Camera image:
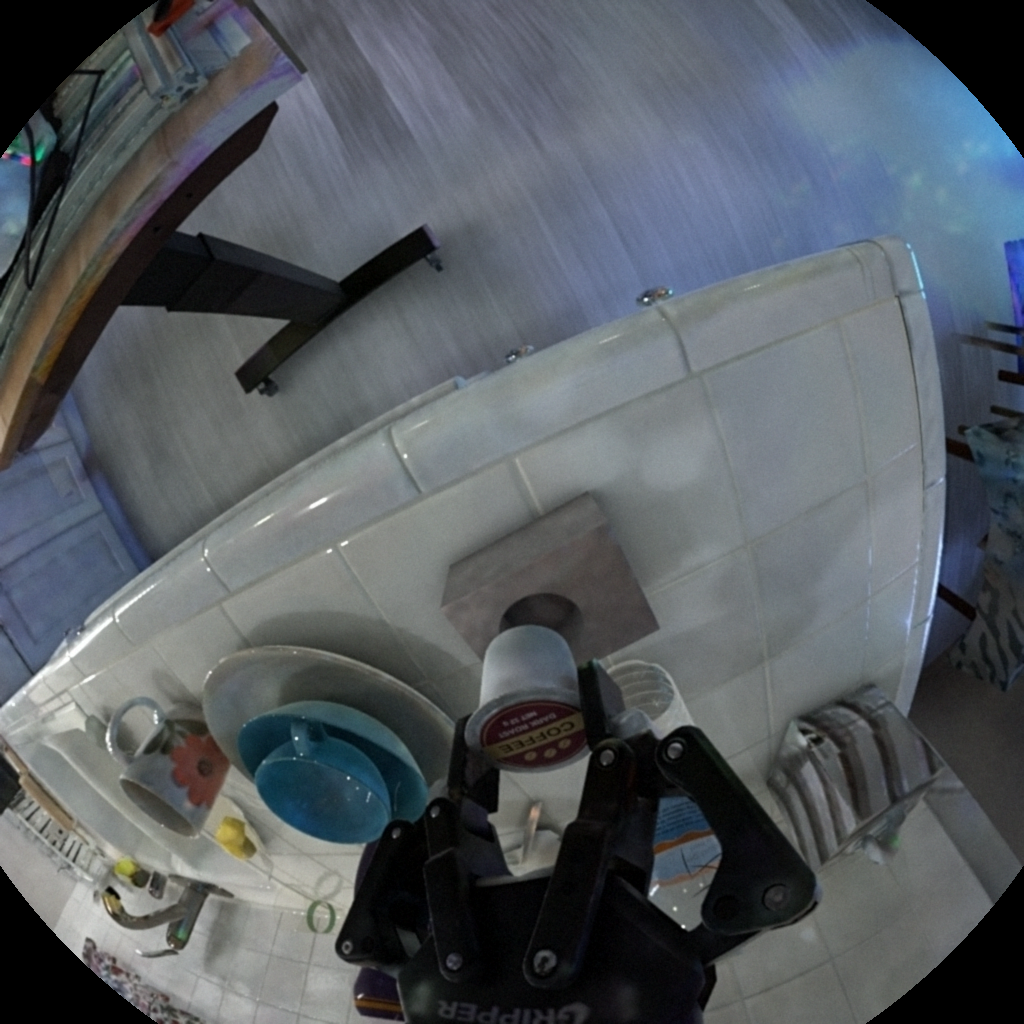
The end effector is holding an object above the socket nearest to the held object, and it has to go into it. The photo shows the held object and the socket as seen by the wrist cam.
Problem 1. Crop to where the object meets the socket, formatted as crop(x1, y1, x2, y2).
crop(410, 550, 650, 790)
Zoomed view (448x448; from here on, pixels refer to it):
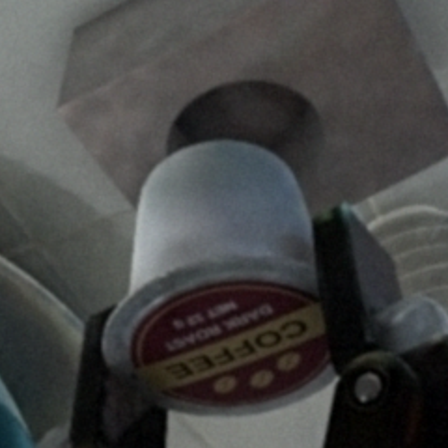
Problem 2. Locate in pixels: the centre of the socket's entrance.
[246, 148]
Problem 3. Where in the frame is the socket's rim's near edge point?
[239, 80]
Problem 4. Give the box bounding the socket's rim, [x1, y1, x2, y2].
[166, 80, 325, 209]
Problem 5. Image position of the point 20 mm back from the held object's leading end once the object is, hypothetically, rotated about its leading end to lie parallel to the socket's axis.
[224, 256]
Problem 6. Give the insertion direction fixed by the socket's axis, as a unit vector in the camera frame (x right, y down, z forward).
[-0.03, -0.34, 0.94]
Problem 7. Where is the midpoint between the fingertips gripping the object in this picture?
[233, 280]
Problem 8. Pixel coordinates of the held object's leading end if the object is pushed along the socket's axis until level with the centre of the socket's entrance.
[214, 150]
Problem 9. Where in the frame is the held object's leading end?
[219, 199]
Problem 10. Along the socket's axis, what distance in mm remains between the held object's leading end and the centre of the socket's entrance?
20.1 mm
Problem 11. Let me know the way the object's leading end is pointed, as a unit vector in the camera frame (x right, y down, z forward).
[-0.04, -0.37, 0.93]
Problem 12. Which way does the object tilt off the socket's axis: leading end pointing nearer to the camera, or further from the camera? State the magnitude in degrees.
Nearer, 1.7°
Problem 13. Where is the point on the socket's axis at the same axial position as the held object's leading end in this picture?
[254, 197]
